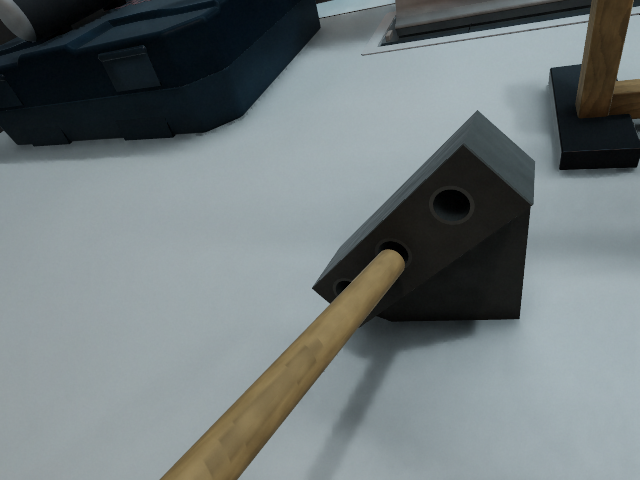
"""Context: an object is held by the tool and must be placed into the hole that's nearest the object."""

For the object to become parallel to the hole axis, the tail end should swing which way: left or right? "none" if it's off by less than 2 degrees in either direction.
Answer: Right
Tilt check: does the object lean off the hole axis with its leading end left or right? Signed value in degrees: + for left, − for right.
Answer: -9
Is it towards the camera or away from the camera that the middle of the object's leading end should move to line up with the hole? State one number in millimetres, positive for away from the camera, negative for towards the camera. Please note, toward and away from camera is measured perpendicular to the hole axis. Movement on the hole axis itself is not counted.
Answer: 1.6
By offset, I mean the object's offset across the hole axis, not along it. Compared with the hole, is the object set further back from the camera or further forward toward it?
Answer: Further forward
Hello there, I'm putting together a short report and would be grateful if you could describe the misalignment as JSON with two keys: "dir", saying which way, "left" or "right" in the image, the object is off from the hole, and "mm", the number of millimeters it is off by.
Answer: {"dir": "right", "mm": 0.6}
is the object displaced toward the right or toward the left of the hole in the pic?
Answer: toward the right
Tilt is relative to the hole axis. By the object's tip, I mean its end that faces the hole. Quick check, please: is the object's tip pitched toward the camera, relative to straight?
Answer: No
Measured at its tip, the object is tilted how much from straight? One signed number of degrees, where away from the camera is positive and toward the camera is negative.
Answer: +6°
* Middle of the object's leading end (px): (392,261)
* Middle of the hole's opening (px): (393,254)
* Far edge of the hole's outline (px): (387,265)
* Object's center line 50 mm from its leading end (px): (288,378)
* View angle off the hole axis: 38 degrees
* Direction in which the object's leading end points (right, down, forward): [0.51, -0.38, 0.77]
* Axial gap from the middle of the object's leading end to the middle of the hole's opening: 4.8 mm
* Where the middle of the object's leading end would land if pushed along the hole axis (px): (397,251)
